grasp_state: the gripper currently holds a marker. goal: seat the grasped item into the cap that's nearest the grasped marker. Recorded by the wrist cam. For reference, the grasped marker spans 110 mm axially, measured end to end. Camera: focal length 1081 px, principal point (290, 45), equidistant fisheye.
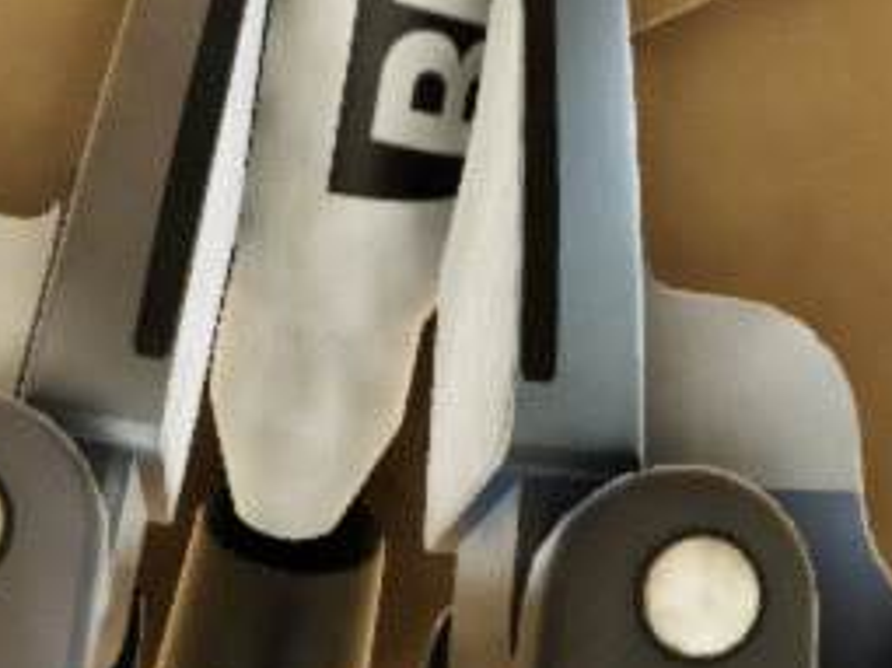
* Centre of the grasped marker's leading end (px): (286, 510)
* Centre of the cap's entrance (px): (292, 524)
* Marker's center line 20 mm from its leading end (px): (328, 276)
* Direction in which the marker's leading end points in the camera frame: [-0.15, 0.98, 0.15]
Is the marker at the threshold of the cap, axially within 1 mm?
No
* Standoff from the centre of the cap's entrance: 2.9 mm
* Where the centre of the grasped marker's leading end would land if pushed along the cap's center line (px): (280, 540)
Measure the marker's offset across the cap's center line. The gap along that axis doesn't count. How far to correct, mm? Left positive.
-0.7 mm
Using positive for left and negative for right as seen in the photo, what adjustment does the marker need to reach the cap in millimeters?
-0.7 mm
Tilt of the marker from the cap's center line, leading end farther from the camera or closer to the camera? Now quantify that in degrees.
1 degree farther
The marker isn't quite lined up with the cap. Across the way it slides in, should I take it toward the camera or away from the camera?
away
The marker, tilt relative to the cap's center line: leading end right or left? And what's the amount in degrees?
1 degree right
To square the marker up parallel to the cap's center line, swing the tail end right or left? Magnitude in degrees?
1 degree right
